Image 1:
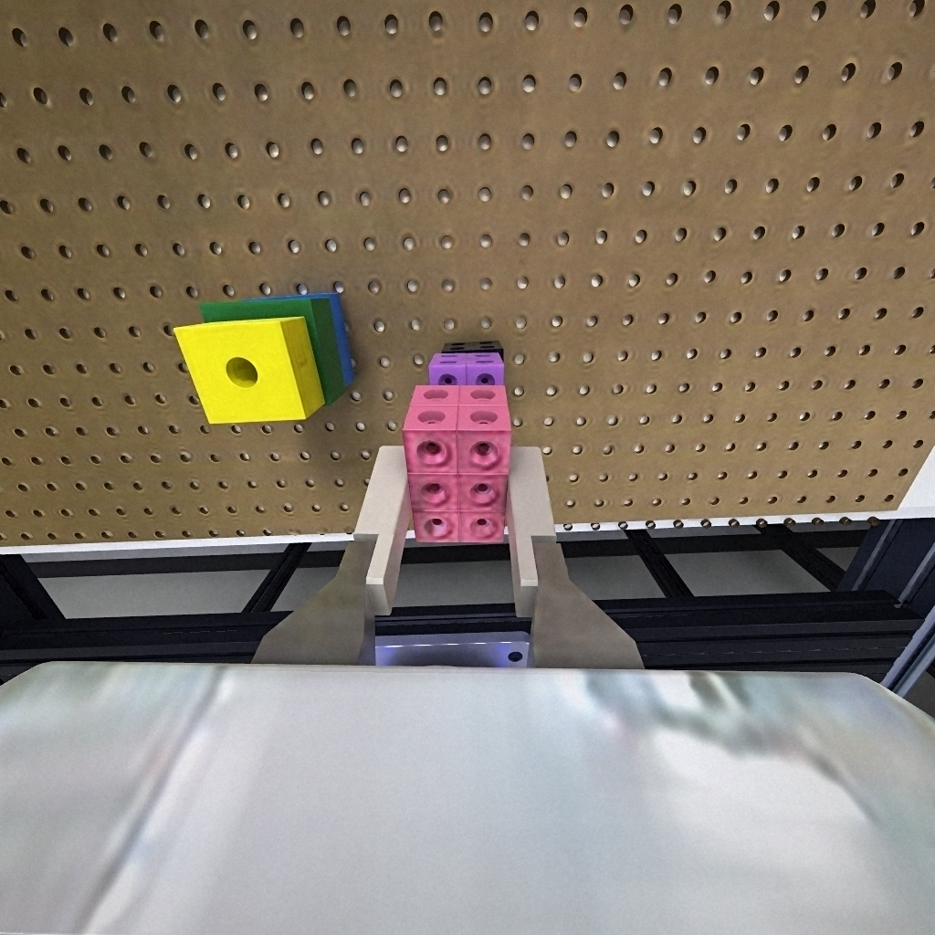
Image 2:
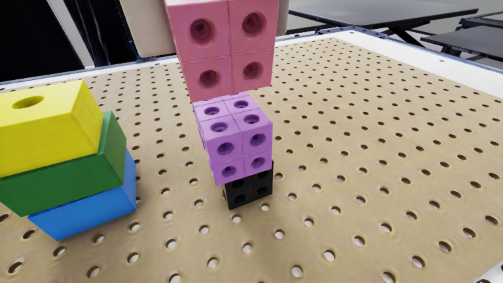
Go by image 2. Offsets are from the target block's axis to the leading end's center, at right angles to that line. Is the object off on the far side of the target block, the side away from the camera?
No
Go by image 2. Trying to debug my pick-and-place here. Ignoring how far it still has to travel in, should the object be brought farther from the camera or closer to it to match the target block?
Farther
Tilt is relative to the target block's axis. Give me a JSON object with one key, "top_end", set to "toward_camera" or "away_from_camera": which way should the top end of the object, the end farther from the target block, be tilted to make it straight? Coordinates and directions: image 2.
{"top_end": "away_from_camera"}
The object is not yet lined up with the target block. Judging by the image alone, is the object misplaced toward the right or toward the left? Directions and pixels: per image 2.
Toward the left
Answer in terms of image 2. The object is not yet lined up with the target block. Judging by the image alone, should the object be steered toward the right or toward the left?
Toward the right
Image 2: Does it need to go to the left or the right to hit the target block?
right
